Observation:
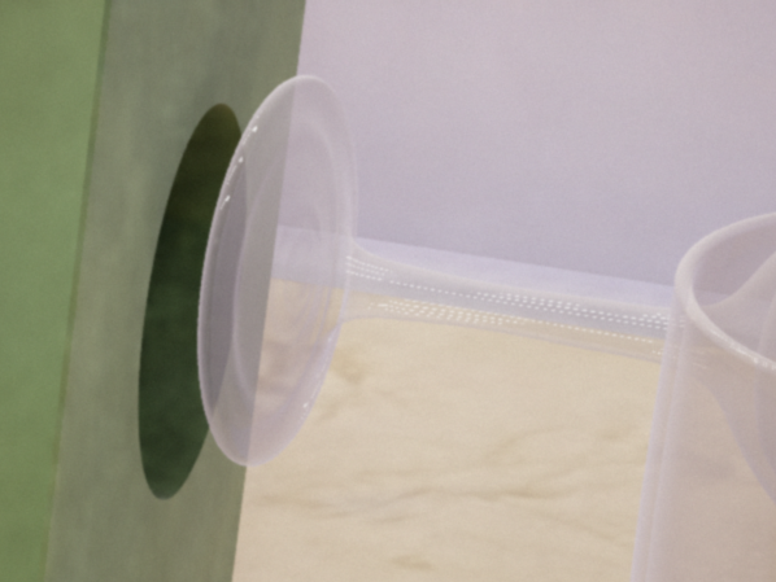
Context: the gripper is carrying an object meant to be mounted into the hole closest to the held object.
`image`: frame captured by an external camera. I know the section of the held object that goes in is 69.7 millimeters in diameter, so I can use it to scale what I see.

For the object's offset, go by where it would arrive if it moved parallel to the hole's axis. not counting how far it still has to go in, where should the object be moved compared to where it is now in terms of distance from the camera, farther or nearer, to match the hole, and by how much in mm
farther, 1.8 mm
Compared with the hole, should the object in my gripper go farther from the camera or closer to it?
It should go farther from the camera.
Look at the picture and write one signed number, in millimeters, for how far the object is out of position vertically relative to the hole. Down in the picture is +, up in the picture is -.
-7.7 mm
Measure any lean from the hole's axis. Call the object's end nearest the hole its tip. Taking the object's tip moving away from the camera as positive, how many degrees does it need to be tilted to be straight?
-9°
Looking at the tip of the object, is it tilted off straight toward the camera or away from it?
Away
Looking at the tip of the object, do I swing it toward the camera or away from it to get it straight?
Toward
